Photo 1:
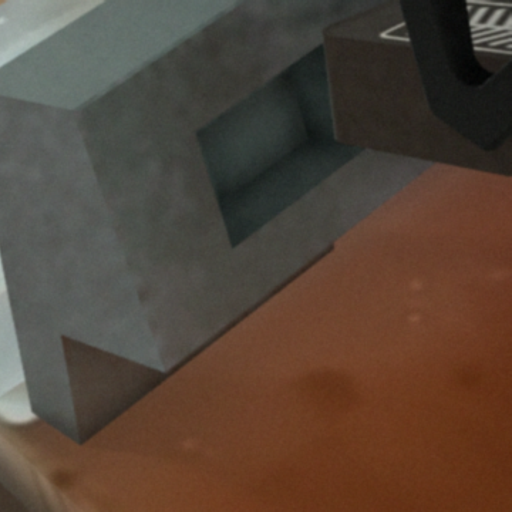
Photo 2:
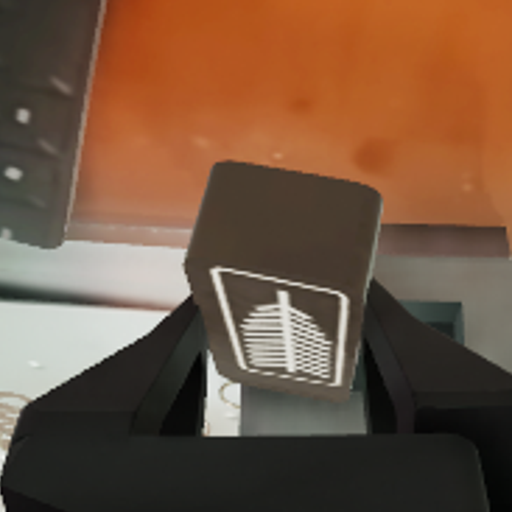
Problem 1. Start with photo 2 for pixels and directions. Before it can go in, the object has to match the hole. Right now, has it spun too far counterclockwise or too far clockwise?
clockwise
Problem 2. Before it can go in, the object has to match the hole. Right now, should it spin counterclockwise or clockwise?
counterclockwise
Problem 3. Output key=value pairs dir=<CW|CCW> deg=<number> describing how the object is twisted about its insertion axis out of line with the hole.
dir=CW deg=11
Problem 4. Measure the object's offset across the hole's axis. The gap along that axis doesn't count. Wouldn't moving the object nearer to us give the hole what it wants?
No
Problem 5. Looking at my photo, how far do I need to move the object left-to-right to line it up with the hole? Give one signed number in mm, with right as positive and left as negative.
+26.3 mm
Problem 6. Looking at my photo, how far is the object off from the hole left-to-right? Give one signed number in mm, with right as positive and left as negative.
-26.3 mm
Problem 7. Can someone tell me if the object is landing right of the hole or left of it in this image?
It's landing left of it.
